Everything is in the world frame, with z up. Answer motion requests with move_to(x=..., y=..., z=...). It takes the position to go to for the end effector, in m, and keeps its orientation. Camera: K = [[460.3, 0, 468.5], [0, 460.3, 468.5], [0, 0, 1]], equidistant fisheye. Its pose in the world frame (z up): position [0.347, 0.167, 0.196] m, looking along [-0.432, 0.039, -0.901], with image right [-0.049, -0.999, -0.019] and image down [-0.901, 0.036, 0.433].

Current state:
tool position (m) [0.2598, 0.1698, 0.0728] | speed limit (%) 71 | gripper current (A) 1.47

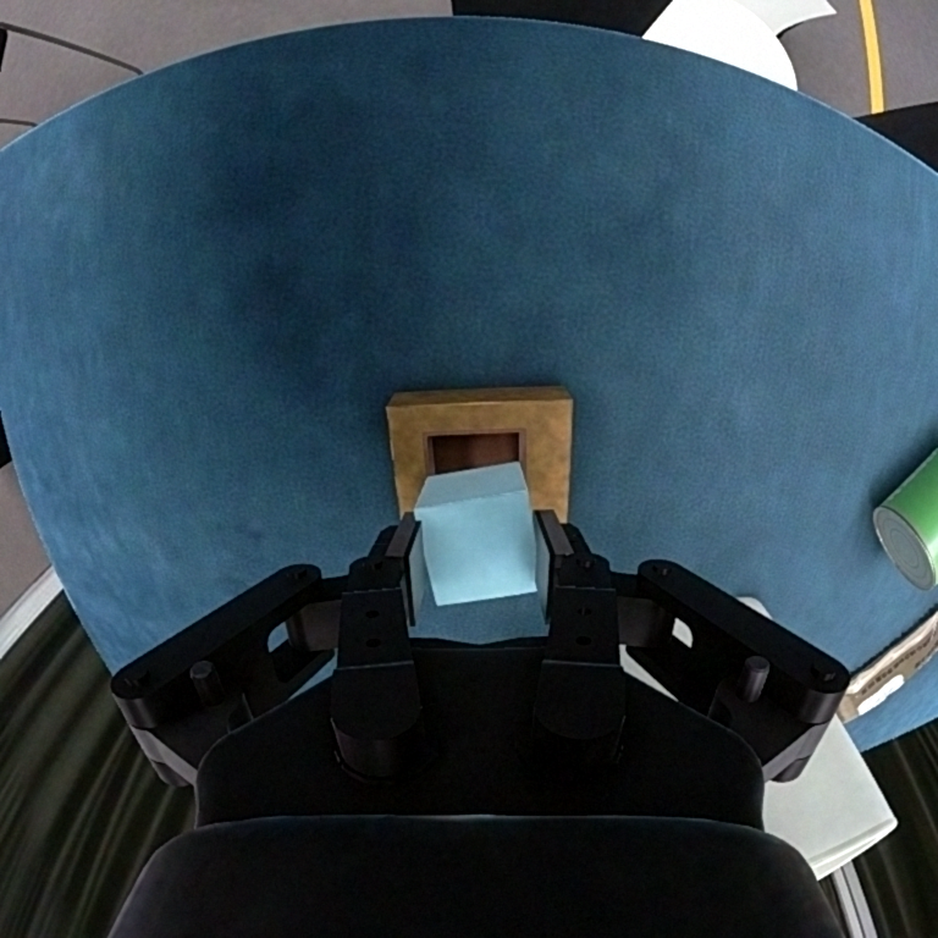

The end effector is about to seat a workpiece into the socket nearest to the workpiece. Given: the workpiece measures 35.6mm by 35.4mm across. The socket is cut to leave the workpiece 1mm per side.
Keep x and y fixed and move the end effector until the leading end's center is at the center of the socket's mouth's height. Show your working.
Now at [0.2598, 0.1698, 0.0728]
Move by [0.0000, 0.0000, -0.0146]
x: 0.2598 + 0.0000 = 0.2598
y: 0.1698 + 0.0000 = 0.1698
z: 0.0728 - 0.0146 = 0.0582
Final answer: move_to(x=0.2598, y=0.1698, z=0.0582)
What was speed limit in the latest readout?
71%
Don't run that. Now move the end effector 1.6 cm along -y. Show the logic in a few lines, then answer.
Now at [0.2598, 0.1698, 0.0728]
Move by [0.0000, -0.0160, 0.0000]
x: 0.2598 + 0.0000 = 0.2598
y: 0.1698 - 0.0160 = 0.1538
z: 0.0728 + 0.0000 = 0.0728
Final answer: move_to(x=0.2598, y=0.1538, z=0.0728)
